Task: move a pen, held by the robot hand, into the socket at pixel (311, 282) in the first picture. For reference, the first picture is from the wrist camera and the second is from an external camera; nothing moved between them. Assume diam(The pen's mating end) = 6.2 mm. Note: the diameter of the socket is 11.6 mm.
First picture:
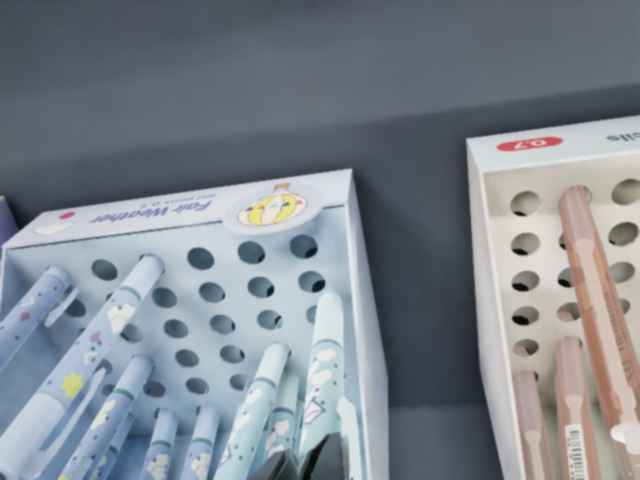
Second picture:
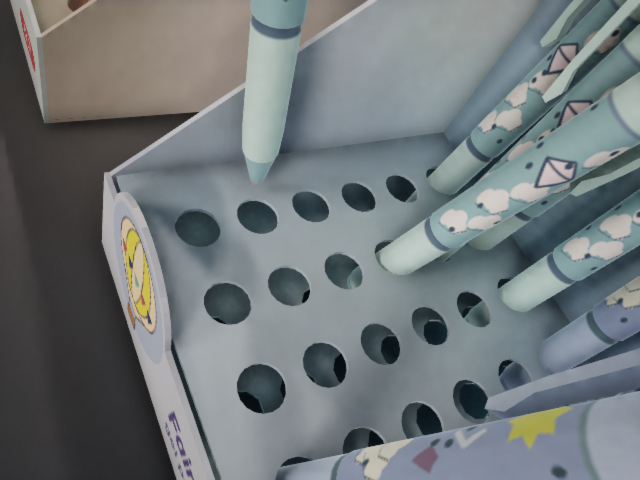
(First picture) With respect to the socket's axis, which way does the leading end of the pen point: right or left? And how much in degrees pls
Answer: Left, 1°
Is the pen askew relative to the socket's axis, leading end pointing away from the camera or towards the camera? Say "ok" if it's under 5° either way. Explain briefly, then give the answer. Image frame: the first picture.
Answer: If it were straight, the pen would be seen about 33° from end-on
It's seen about 25° from end-on
Its back end leans 33 - 25 = 8° towards the camera, so its leading end points away from the camera
=> Away
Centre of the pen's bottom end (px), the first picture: (330, 288)
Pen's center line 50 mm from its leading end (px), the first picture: (327, 352)
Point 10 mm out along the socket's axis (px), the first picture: (309, 296)
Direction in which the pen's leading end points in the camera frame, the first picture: [0.04, -0.34, 0.94]
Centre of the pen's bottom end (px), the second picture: (256, 184)
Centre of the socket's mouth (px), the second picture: (258, 215)
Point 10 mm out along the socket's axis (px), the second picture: (267, 193)
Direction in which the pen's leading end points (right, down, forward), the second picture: [-0.18, 0.56, 0.81]
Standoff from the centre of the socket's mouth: 3.5 mm
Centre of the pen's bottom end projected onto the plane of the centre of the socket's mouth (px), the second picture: (253, 191)
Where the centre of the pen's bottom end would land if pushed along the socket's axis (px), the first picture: (331, 284)
